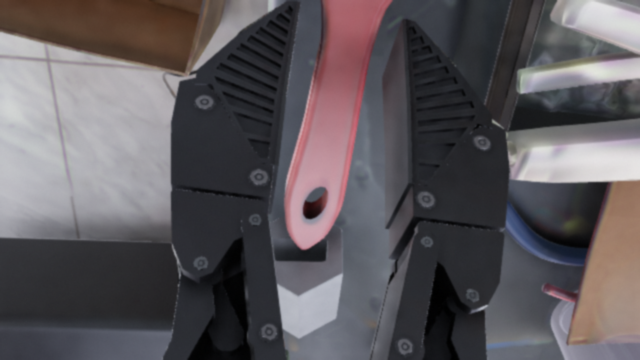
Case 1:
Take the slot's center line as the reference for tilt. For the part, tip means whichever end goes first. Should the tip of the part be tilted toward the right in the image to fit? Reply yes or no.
yes

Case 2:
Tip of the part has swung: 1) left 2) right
1

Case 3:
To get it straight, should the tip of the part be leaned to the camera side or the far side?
Lean it 16° to the far side.

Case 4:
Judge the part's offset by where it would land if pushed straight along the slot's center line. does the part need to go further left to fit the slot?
yes

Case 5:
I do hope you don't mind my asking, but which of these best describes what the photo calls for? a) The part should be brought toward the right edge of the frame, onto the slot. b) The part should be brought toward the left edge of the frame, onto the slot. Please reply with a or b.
b

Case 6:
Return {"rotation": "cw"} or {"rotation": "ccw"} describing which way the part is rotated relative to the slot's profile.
{"rotation": "cw"}

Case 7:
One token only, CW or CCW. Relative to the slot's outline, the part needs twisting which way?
CCW
